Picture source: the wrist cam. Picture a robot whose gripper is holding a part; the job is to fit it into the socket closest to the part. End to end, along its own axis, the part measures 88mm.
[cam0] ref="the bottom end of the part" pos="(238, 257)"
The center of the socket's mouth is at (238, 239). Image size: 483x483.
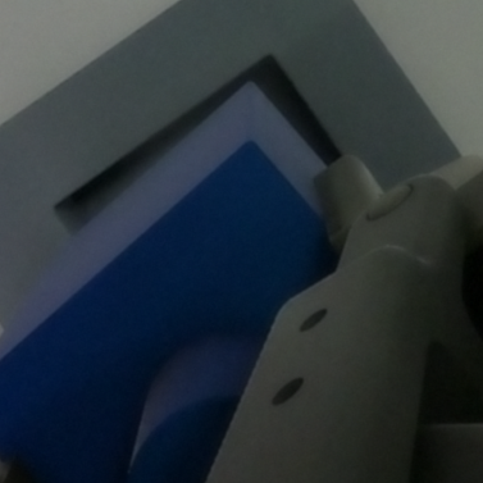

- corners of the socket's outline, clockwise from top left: (50, 207), (270, 51), (424, 271), (204, 433)
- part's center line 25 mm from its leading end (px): (237, 299)
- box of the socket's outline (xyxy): [50, 51, 424, 433]
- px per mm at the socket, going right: 5.2
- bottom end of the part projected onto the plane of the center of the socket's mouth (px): (238, 238)
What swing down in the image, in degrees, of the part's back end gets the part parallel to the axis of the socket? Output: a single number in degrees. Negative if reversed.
-1
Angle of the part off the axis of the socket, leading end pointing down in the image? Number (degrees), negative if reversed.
-1
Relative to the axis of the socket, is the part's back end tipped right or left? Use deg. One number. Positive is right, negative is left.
-1
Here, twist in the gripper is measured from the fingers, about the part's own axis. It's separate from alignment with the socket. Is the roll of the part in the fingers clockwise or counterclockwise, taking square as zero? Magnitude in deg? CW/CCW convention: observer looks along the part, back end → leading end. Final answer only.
6° counterclockwise
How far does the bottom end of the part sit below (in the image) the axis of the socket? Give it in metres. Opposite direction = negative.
-0.0002
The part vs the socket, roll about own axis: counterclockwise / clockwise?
counterclockwise
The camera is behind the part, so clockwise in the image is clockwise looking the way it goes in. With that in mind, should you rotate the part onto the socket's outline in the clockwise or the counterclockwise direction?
Rotate it in the clockwise direction.
